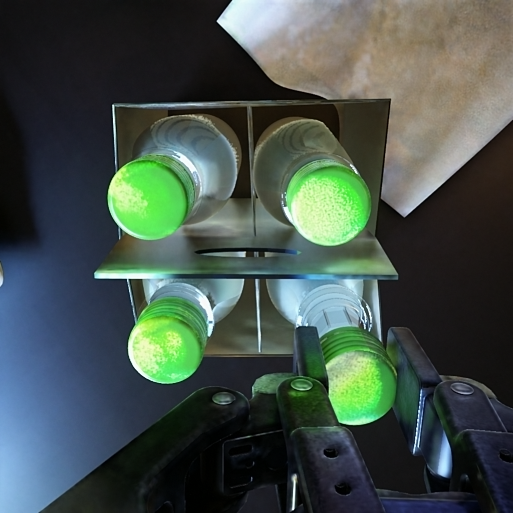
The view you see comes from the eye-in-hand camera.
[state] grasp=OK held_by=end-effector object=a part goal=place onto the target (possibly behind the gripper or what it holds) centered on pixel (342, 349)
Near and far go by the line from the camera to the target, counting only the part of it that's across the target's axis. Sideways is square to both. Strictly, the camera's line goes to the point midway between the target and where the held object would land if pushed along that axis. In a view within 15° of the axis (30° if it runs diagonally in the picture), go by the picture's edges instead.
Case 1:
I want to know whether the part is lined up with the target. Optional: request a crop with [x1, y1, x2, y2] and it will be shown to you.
[270, 310, 390, 430]
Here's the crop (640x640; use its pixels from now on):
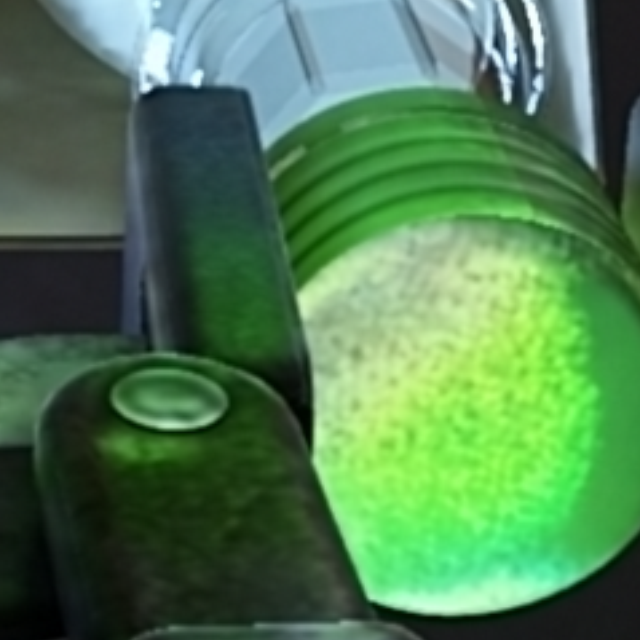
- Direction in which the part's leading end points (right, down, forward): [-0.01, -0.27, 0.96]
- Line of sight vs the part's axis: 29°
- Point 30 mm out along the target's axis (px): (478, 462)
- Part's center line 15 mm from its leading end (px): (459, 401)
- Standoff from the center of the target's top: 5.6 mm
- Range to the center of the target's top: 18.0 cm
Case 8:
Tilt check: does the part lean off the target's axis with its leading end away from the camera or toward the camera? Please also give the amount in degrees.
0°
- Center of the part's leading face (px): (412, 277)
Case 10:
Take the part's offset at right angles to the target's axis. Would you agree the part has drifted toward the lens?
No
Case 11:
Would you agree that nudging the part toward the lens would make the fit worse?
No
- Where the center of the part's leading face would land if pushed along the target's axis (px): (397, 235)
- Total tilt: 1°
